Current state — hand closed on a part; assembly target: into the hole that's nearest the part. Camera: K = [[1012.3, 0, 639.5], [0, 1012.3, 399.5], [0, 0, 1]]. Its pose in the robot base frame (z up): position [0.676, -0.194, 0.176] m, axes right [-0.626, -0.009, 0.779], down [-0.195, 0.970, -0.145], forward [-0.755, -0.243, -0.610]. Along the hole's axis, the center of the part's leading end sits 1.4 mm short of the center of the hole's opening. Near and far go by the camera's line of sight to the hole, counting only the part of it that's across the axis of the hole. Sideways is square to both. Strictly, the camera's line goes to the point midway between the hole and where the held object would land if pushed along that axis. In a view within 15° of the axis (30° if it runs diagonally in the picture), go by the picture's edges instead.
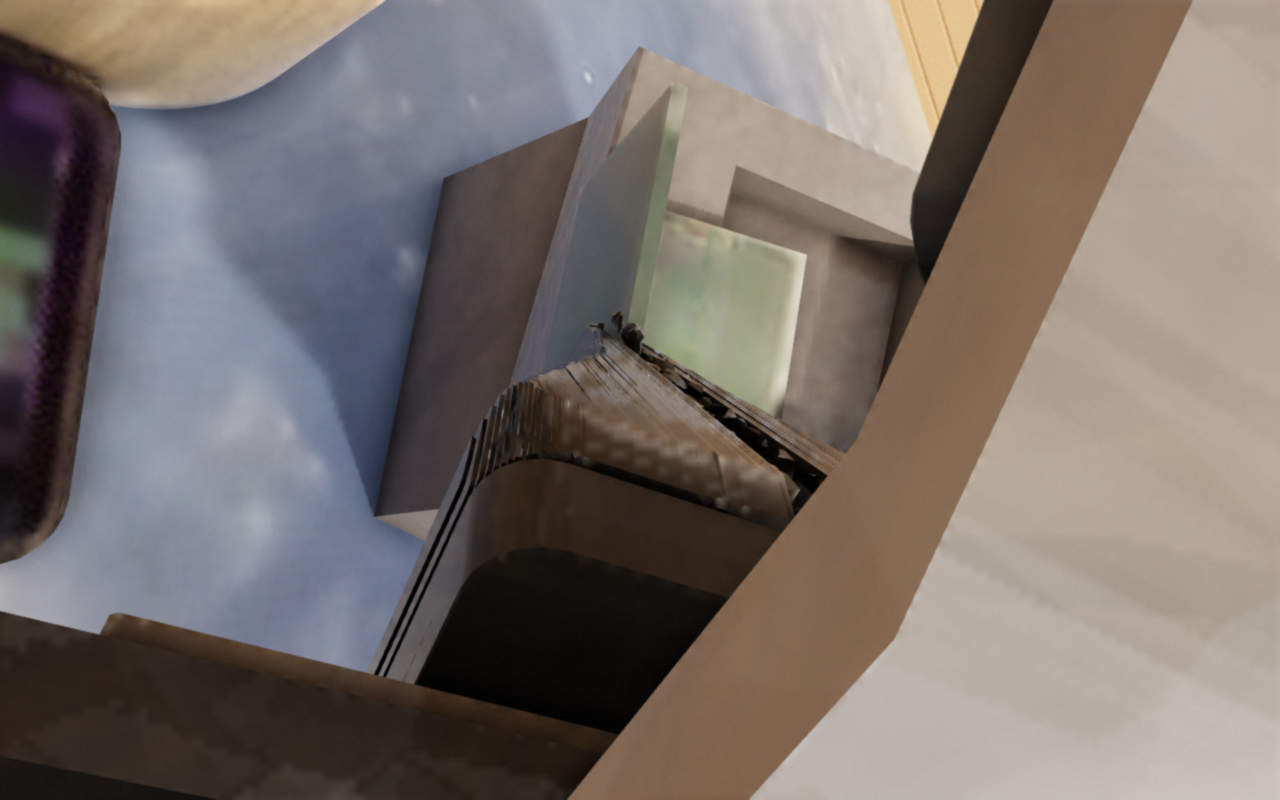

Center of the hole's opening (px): [813, 319]
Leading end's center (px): [672, 345]
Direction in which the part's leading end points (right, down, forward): [-0.34, 0.13, 0.93]
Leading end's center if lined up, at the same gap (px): [817, 318]
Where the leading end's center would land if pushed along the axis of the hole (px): [669, 347]

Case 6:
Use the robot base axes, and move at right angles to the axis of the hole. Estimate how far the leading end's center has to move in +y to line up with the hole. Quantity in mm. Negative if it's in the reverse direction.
-8

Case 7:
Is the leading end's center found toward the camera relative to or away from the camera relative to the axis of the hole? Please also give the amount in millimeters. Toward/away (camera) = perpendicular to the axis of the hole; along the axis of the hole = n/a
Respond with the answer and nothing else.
29 mm toward

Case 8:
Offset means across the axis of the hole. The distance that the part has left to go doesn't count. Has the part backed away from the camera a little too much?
No

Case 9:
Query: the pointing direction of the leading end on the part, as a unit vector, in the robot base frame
[-0.52, -0.10, -0.85]

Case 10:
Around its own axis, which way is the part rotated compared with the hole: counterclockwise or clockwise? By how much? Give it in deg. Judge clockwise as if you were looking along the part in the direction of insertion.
5° counterclockwise

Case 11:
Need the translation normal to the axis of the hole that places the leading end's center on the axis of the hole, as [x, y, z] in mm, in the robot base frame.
[-23.7, -8.3, 15.2]

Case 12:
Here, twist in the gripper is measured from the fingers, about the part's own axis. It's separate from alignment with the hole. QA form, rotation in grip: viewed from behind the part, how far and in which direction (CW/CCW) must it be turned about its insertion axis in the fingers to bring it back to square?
5° CW

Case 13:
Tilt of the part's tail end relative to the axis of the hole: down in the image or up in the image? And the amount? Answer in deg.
1° down
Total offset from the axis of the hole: 29 mm
